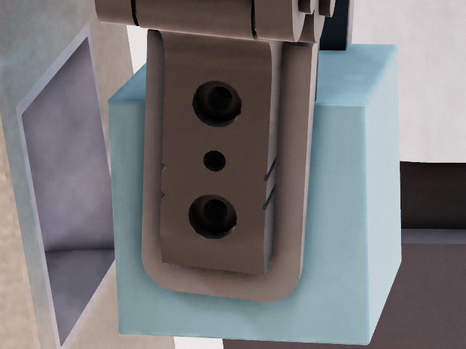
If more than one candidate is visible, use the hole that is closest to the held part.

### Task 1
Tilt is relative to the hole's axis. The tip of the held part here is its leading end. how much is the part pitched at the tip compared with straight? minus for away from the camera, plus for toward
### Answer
+1.6°
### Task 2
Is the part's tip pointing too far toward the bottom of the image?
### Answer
No
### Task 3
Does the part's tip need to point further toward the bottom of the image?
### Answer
Yes
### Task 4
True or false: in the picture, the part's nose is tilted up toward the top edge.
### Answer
True
